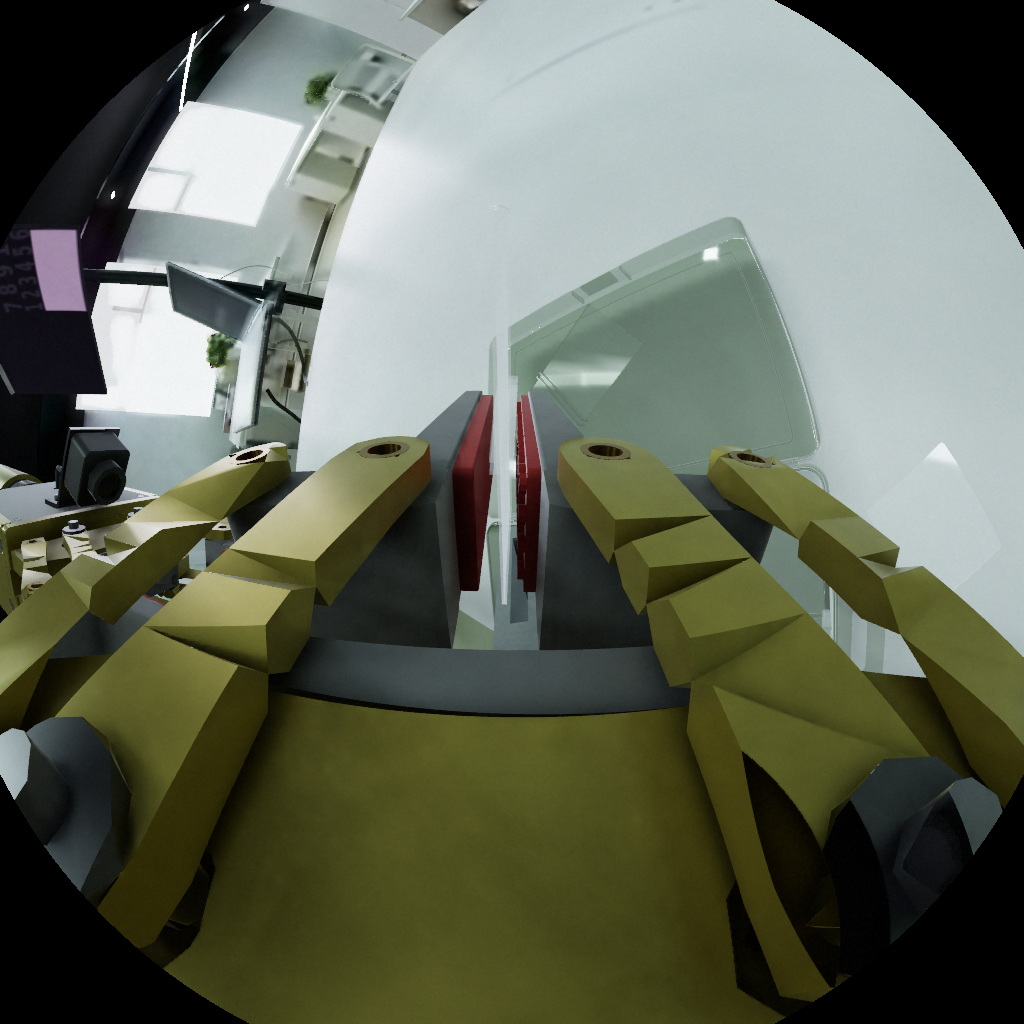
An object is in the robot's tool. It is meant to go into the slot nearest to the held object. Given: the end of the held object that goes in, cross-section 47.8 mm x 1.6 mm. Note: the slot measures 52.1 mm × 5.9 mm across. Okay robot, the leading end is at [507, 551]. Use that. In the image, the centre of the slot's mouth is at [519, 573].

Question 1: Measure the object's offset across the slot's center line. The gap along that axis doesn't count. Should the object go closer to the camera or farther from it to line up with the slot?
Closer
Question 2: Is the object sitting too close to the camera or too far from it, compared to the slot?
Too far
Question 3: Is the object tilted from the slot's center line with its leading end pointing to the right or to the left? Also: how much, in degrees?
9° left
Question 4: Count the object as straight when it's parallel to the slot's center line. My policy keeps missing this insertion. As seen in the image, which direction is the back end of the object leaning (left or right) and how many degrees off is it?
Right, 9 degrees
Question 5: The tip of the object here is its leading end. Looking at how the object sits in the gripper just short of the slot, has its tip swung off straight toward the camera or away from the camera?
Its tip has swung 17° away from the camera.
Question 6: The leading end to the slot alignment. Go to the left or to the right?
Right
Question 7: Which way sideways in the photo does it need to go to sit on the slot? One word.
right
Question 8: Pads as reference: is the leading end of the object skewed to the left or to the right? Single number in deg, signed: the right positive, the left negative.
1
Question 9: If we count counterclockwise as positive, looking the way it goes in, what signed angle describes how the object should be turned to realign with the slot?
3°
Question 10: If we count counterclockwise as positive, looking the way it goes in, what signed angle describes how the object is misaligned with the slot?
-3°
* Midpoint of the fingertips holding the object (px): [504, 434]
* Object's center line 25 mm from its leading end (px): [506, 499]
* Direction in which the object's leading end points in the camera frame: [0.00, 0.73, 0.68]
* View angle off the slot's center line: 54°
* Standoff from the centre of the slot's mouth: 9 mm
